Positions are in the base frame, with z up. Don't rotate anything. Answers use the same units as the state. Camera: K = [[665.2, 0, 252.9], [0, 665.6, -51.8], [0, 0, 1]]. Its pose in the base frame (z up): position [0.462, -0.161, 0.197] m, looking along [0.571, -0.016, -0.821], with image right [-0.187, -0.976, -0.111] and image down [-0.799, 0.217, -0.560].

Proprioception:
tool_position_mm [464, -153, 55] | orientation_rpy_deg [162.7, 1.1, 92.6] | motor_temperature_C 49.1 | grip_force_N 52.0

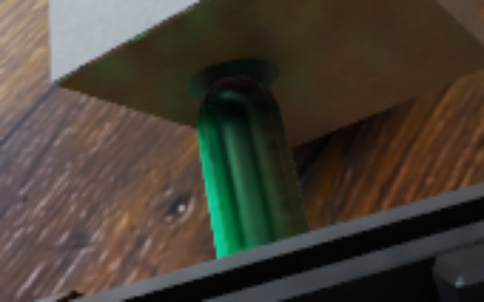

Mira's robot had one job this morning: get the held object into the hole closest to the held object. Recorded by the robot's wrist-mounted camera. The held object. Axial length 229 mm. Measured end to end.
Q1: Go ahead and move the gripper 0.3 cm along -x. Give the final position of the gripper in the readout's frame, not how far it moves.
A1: [461, -153, 55]
